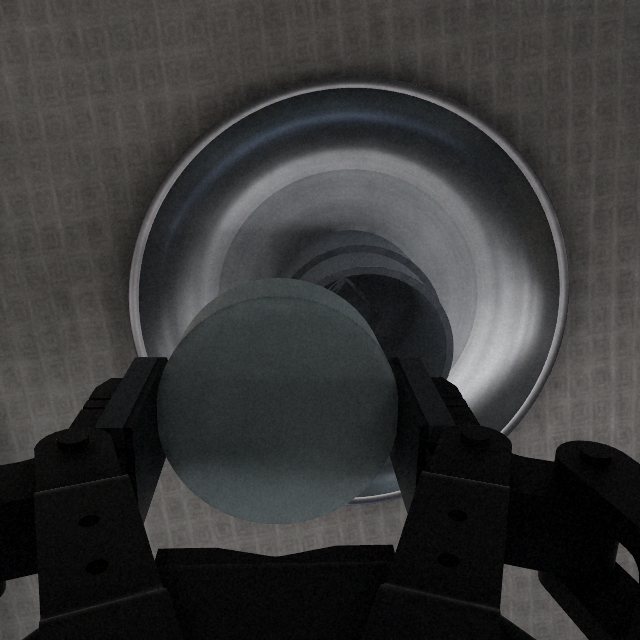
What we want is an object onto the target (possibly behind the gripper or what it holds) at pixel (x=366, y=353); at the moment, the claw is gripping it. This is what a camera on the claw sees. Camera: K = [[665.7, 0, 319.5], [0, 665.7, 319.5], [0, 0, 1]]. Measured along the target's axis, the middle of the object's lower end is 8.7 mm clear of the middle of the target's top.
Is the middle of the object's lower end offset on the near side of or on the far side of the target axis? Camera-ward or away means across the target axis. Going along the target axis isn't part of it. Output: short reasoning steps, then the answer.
Leading end at (279, 382), target at (366, 353)
Gap along the axis ≈ 8.7 mm
Pushed straight on, it lands at (279, 370)
Its miss has a component of 3.6 px to the far side
Scale that way ≈ 3.7 px/mm
Offset = 3.6 / 3.7 = 1.0 mm
=> Far side

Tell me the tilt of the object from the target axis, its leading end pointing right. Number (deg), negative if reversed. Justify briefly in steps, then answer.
Leading end at (279, 382)
20 mm back along its center line: (278, 413)
If it were straight, that would be at (278, 415)
The difference has a component of 1.1 px right
At about 4.68 px/mm, that's 1.1 / 4.68 = 0.2 mm
Its tail end leans asin(0.2 / 20) = 1° that way, so its leading end points left
=> -1

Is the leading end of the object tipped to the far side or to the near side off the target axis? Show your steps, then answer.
Leading end at (279, 382)
20 mm back along its center line: (278, 413)
If it were straight, that would be at (278, 415)
The difference has a component of 2.5 px to the near side
At about 4.34 px/mm, that's 2.5 / 4.34 = 0.6 mm
Its tail end leans asin(0.6 / 20) = 2° that way, so its leading end points to the far side
=> Far side

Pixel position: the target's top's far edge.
(377, 433)

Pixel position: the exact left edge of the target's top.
(278, 366)

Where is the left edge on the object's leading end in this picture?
(174, 399)

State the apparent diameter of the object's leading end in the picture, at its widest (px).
213 px

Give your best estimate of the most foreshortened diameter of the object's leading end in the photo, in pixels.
200 px

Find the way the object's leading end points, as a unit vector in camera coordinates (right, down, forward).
[-0.05, -0.24, 0.97]

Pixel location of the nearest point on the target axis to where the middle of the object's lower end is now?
(370, 364)

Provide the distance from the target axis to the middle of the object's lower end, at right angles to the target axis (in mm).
22.5 mm
